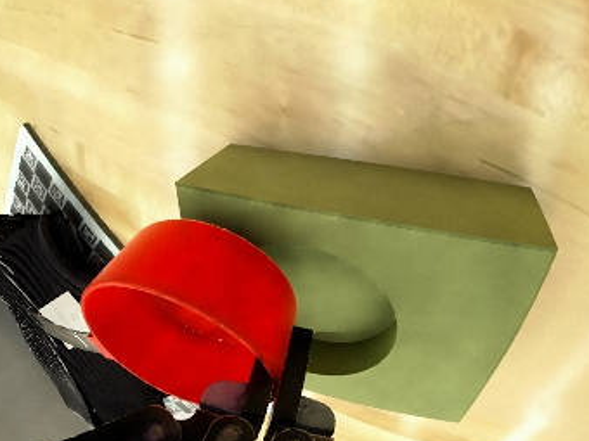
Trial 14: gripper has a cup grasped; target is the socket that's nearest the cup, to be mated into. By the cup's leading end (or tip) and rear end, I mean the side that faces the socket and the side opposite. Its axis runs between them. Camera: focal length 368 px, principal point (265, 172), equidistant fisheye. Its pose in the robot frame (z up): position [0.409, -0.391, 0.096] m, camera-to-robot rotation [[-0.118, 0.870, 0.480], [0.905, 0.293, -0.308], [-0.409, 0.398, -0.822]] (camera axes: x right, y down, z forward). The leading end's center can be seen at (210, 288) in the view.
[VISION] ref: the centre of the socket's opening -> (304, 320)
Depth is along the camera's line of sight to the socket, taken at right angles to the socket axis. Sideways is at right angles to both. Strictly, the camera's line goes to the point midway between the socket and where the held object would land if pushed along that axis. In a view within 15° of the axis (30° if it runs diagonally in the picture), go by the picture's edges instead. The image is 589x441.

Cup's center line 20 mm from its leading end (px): (189, 326)
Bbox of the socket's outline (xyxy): [223, 244, 397, 375]
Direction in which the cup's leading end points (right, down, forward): [0.27, -0.49, 0.83]
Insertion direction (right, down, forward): [0.41, -0.40, 0.82]
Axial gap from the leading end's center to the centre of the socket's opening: 8.8 mm
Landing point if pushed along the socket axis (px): (221, 274)
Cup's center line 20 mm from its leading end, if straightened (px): (181, 321)

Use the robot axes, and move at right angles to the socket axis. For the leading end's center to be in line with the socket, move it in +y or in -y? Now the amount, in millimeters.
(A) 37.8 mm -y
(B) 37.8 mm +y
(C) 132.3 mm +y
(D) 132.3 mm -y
B

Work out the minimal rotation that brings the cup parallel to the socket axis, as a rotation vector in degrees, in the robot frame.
[9, -3, 0]

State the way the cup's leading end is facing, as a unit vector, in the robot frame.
[-0.06, -0.15, -0.99]

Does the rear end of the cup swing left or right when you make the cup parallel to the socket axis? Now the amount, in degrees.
9.2° left

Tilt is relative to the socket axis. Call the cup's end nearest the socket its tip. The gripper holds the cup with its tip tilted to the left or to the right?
The tip is tilted to the left.

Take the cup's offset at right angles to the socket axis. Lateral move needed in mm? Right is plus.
38.1 mm
